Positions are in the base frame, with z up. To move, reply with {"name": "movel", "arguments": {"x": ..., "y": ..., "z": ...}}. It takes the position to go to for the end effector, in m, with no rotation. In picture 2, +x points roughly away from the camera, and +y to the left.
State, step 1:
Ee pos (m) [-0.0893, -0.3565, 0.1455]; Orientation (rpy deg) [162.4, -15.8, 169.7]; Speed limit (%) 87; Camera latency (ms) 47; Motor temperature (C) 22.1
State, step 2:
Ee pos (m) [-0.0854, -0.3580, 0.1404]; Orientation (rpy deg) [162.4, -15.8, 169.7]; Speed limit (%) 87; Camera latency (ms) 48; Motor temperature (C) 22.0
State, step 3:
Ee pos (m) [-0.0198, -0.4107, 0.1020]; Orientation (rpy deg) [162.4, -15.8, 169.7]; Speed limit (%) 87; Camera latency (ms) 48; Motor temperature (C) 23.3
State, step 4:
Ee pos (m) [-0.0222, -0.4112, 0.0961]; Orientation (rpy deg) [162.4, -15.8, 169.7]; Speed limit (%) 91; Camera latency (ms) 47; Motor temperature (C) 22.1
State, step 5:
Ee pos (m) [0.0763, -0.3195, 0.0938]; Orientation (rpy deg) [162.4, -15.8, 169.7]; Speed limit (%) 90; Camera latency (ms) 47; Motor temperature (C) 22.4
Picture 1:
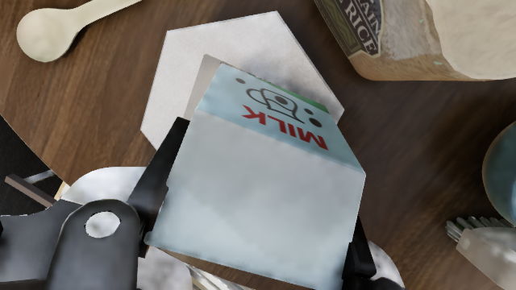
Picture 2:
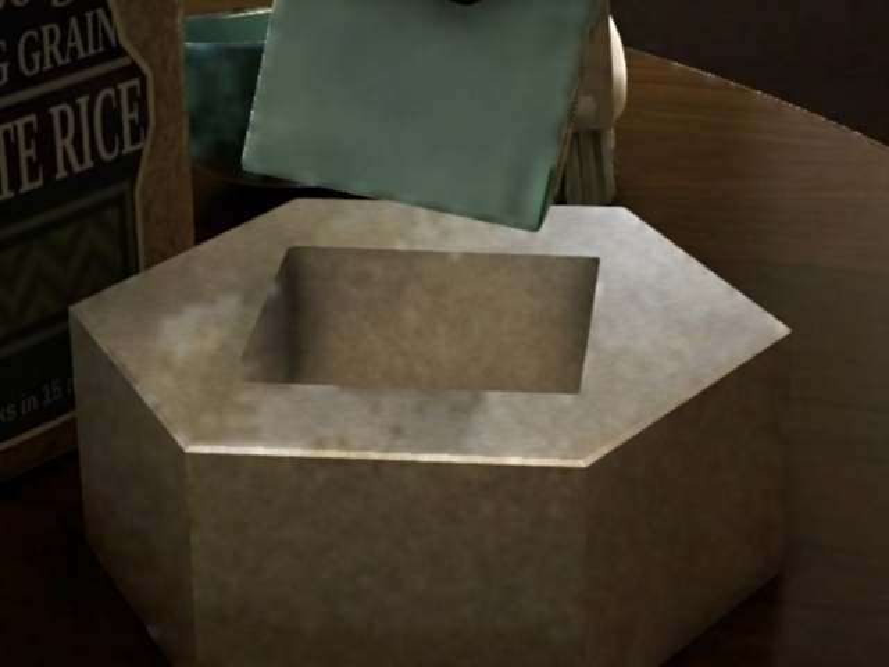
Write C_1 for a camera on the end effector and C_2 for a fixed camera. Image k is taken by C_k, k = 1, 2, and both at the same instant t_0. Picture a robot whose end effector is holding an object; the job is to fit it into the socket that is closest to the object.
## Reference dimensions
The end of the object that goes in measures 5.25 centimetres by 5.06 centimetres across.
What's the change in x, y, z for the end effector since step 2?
[0.1617, 0.0385, -0.0466]
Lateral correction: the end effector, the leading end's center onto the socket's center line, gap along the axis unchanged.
{"name": "movel", "arguments": {"x": 0.0603, "y": -0.3215, "z": 0.0938}}
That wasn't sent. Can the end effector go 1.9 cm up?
{"name": "movel", "arguments": {"x": 0.0763, "y": -0.3195, "z": 0.1128}}
